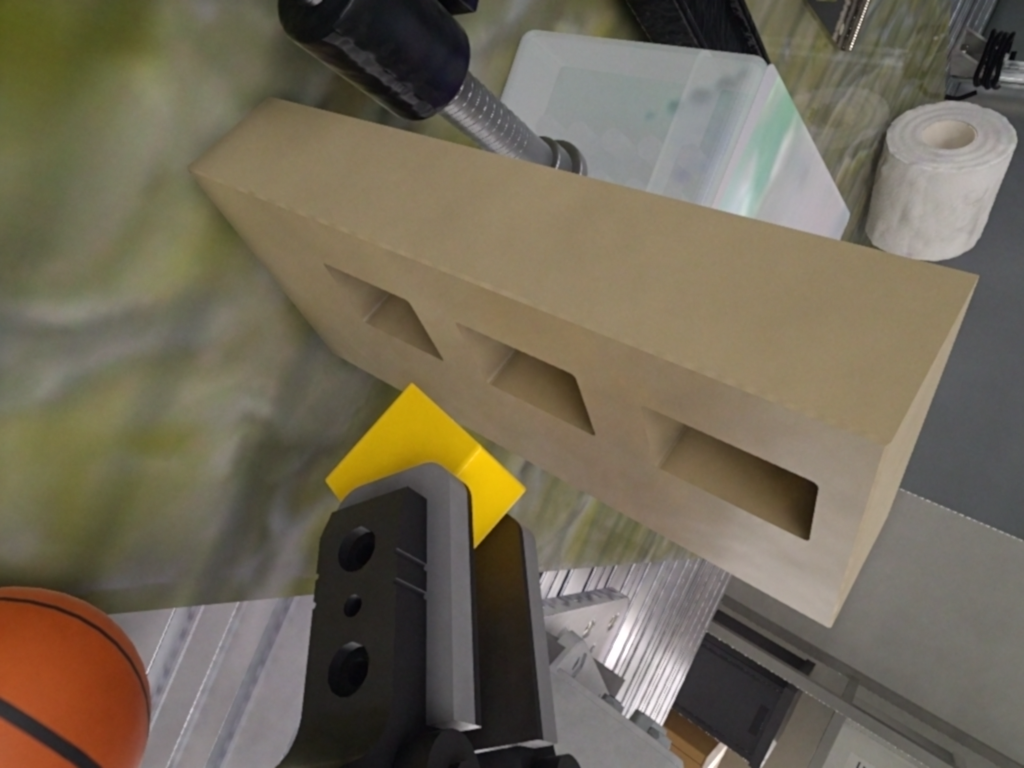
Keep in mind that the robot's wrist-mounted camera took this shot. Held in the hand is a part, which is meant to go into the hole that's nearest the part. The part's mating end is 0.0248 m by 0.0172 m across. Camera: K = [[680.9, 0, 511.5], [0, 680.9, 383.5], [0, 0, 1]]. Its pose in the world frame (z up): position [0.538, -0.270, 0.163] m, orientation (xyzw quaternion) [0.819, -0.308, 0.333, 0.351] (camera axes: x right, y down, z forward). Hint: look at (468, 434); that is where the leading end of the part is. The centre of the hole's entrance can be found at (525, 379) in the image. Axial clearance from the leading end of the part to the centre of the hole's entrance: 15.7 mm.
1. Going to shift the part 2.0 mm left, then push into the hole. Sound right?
No. That move goes the wrong way. Tilt the part's rear end 4° right and 13° toward the camera, pivoting on its leading end. Turn it 9° clockwise, as seen from its rear end. Shift the part 2.0 mm right. Then slide it straight in.
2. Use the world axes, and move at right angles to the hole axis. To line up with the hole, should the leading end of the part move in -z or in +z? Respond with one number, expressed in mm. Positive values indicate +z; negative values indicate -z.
+1.3
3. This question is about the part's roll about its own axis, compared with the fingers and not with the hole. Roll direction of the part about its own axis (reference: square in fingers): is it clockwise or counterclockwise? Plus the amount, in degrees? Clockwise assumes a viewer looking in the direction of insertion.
1° counterclockwise
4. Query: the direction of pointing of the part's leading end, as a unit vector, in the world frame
[0.97, 0.15, 0.19]
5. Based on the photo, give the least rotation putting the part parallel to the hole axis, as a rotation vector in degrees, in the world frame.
[0, 11, -9]
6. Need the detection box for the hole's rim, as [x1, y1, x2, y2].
[453, 320, 596, 437]
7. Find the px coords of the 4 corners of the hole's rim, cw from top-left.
(453, 320), (574, 374), (596, 437), (486, 382)
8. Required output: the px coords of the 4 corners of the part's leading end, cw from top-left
(409, 381), (482, 447), (528, 490), (456, 424)
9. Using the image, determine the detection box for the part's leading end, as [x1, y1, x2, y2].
[409, 381, 528, 490]
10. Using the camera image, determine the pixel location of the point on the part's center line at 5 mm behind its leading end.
(449, 454)
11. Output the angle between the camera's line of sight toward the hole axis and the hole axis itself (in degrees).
70
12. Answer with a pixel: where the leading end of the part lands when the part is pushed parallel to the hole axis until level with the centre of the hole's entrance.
(518, 371)
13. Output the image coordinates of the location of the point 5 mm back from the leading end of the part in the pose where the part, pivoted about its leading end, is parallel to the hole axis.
(451, 455)
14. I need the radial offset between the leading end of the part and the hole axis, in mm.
2.1
